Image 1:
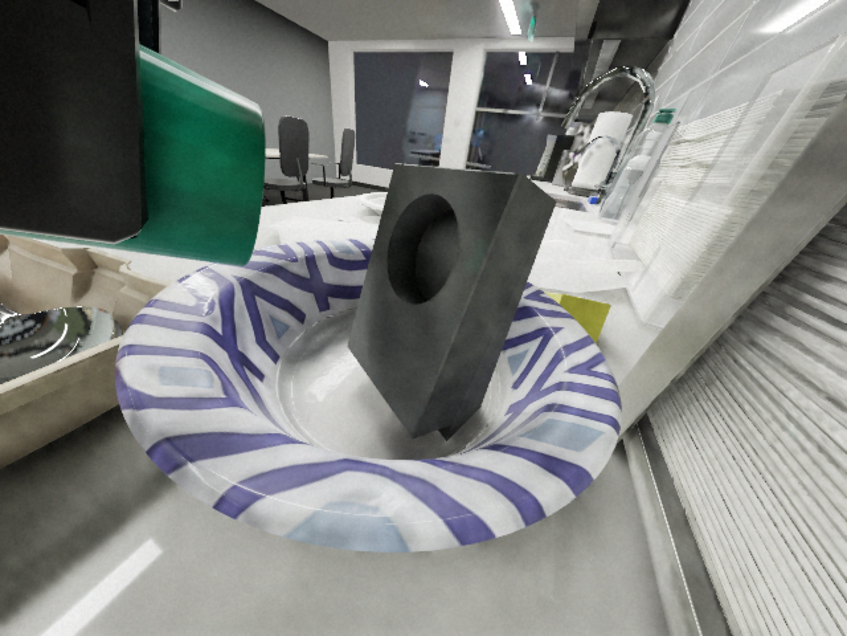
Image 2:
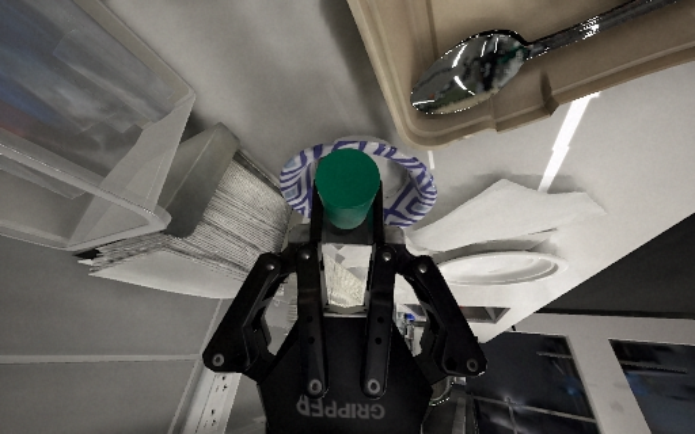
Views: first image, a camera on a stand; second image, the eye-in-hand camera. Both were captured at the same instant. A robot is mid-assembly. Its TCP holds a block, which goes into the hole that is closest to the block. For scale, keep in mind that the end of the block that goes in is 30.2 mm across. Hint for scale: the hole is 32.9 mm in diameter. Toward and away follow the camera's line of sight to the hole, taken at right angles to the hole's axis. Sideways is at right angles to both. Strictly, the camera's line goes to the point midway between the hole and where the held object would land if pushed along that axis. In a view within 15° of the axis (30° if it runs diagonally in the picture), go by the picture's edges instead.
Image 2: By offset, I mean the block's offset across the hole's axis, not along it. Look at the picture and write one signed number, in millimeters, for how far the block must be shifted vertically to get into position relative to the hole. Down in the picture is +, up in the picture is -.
-2 mm
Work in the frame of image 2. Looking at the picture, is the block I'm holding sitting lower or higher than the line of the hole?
lower
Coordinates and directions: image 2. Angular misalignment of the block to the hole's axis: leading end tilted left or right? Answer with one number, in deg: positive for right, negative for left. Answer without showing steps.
0.9
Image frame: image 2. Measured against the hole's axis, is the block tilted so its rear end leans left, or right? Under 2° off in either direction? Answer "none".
none
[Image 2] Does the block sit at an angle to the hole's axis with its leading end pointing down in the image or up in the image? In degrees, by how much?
0.4° up
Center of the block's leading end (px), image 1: [250, 192]
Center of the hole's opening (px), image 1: [417, 250]
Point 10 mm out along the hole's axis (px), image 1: [389, 243]
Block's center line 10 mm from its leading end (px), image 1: [181, 171]
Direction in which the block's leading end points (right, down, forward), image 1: [0.74, 0.03, 0.68]
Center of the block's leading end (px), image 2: [346, 209]
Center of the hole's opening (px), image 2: [340, 218]
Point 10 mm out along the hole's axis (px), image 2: [341, 215]
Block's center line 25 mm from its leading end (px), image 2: [347, 199]
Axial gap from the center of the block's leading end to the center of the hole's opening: 42 mm
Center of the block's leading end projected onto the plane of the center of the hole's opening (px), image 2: [344, 220]
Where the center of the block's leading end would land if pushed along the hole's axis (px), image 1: [412, 240]
